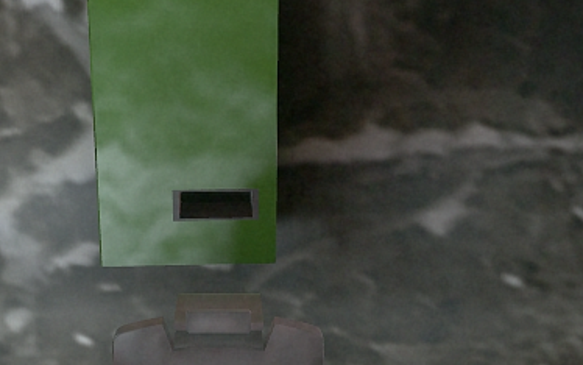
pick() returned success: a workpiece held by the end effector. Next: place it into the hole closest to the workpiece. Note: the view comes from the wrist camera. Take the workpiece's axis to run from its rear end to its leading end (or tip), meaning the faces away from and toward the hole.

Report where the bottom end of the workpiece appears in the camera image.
(219, 297)

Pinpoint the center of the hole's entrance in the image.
(215, 204)

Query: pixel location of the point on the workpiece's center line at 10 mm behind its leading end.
(218, 340)

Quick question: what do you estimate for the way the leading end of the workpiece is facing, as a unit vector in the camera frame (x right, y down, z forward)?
[-0.02, -0.23, 0.97]

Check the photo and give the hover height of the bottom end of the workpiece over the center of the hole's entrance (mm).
23.0 mm

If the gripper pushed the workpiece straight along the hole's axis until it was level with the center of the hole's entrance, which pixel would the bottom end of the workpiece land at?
(217, 221)

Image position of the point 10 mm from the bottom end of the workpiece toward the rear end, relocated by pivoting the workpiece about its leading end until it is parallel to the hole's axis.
(219, 341)

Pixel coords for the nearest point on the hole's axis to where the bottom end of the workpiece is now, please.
(216, 277)

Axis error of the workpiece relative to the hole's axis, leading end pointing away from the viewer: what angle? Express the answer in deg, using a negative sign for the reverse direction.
1

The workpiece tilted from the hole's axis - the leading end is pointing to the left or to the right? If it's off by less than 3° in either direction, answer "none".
none

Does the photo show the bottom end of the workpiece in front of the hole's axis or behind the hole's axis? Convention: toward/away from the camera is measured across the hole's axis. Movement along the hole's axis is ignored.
Behind

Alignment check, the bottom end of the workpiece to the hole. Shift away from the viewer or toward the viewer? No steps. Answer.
Toward

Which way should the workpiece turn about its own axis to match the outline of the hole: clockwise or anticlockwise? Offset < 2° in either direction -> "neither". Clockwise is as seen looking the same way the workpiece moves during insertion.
neither

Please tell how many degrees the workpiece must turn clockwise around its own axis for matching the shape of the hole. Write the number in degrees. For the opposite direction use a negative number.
-1
